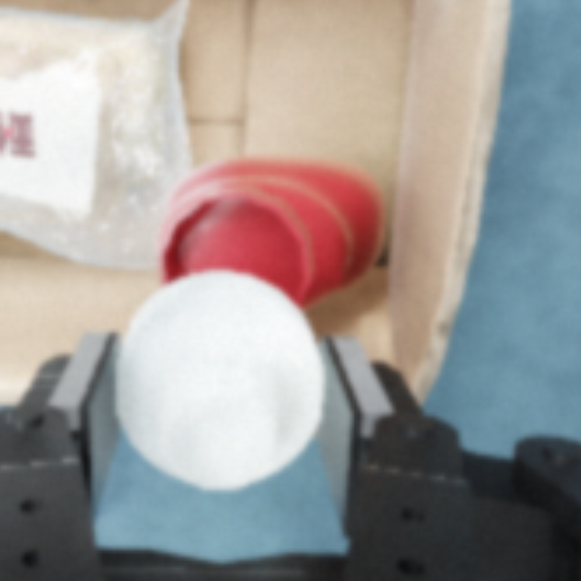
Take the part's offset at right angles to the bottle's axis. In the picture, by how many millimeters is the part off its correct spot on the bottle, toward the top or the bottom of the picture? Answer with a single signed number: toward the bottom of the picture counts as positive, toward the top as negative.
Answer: +17.9 mm
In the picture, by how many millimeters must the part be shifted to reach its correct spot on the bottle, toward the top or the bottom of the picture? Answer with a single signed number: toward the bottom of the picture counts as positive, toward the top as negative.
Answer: -17.9 mm
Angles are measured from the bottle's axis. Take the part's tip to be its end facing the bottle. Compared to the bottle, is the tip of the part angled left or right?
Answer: Left.
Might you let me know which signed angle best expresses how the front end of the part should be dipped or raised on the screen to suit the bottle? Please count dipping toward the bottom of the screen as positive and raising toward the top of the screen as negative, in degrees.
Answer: +4.0°
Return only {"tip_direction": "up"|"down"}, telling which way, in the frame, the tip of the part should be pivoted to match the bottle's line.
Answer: {"tip_direction": "down"}
